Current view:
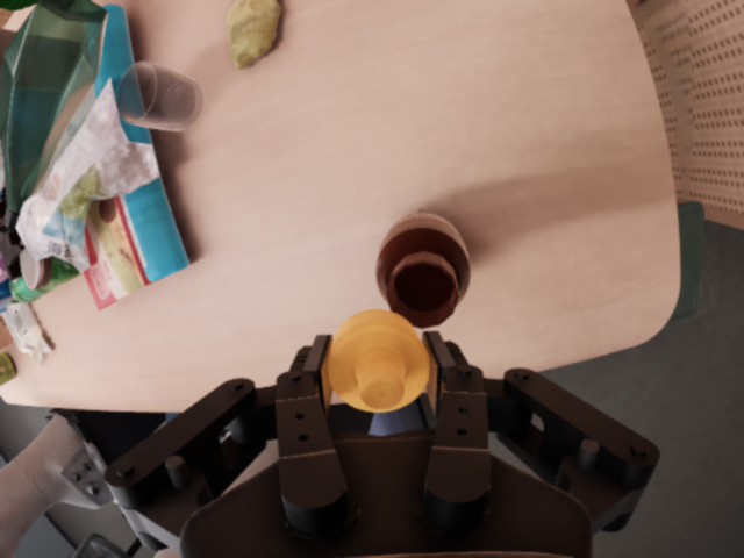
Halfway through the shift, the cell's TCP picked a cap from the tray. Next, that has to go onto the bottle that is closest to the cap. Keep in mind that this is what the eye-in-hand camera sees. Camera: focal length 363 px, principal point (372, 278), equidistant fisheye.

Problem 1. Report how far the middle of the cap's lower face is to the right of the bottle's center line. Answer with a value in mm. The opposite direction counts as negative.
-14.1
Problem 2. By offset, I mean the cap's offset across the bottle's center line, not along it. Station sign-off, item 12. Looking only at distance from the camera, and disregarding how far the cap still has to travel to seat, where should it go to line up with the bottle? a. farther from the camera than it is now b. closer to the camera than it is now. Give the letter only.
b
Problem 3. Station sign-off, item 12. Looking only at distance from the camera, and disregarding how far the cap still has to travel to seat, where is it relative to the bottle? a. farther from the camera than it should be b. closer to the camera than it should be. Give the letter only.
a
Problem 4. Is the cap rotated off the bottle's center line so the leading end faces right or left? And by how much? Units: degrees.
11° left
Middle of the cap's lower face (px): (376, 348)
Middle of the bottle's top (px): (422, 295)
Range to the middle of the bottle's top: 17.5 cm
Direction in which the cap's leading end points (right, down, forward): [-0.01, -0.30, 0.95]
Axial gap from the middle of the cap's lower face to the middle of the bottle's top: 25.2 mm
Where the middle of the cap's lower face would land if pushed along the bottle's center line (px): (384, 324)
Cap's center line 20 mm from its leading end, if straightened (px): (367, 371)
